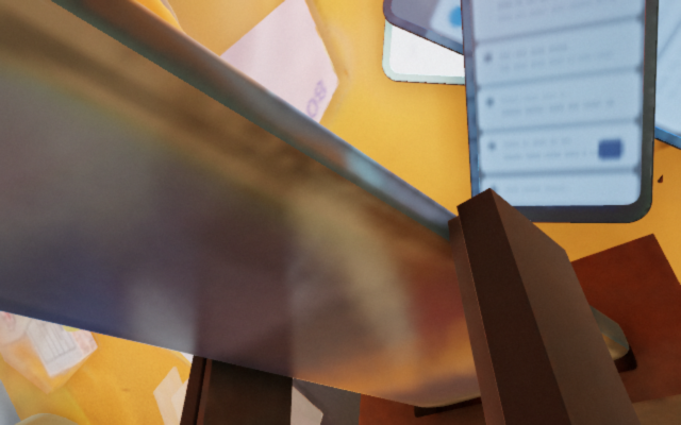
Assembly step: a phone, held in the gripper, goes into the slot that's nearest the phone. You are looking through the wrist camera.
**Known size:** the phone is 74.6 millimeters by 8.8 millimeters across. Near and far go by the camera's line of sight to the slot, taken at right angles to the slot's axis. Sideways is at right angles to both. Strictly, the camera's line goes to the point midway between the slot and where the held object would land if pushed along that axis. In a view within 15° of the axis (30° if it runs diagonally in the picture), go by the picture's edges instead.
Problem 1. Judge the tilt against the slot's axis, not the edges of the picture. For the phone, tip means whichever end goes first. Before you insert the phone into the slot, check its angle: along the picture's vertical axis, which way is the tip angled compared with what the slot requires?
Up
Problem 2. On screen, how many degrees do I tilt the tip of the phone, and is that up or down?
12.7°, down
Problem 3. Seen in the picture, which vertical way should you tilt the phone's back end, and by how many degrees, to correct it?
Up, 12.7°
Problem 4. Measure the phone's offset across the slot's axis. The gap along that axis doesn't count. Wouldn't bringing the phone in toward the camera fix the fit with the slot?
No
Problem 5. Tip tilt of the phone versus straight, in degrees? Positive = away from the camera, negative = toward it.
+8.6°
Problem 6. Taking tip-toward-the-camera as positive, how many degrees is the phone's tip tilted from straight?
-8.6 degrees
